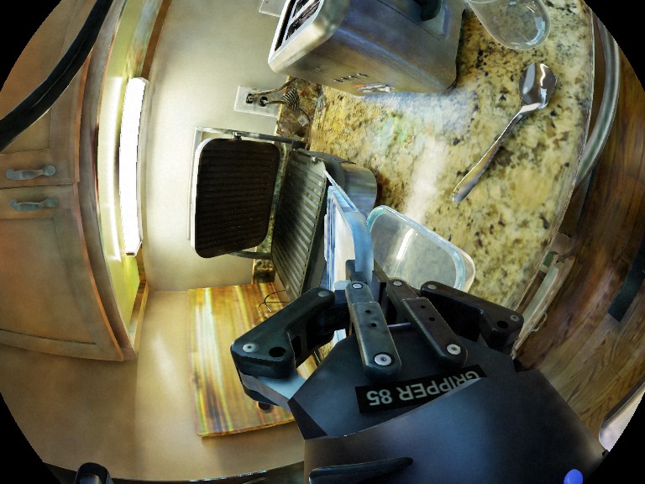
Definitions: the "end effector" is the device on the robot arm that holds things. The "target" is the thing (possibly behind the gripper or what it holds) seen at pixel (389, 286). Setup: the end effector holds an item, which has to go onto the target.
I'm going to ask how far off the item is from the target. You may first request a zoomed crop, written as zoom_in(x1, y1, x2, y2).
zoom_in(220, 150, 510, 440)
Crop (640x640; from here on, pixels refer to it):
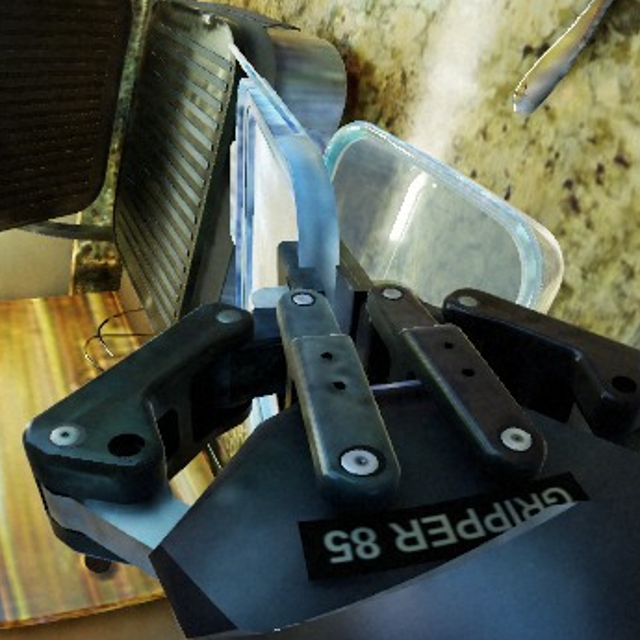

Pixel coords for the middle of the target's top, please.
[374, 301]

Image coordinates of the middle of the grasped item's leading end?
[278, 285]

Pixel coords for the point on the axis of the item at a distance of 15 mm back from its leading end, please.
[246, 287]

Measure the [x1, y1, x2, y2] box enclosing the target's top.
[266, 105, 560, 507]

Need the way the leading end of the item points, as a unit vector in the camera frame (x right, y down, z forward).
[1.00, -0.03, 0.07]

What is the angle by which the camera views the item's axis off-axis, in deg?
81

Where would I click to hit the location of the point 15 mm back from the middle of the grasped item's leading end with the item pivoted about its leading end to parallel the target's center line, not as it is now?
[250, 287]

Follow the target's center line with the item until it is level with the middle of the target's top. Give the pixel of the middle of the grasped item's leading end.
[378, 277]

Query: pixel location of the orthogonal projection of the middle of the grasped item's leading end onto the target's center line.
[274, 312]

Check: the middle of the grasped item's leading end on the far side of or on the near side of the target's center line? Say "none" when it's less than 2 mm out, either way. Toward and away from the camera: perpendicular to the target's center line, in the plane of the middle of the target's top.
Near side

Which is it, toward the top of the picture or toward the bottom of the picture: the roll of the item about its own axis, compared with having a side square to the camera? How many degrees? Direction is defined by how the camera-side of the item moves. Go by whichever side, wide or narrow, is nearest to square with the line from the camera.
33 degrees down

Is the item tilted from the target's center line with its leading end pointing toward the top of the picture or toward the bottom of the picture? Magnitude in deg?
2 degrees down

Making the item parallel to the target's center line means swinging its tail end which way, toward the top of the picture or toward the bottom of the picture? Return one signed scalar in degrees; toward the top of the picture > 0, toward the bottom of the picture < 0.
-2

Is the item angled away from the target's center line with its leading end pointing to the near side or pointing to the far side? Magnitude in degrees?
23 degrees to the near side
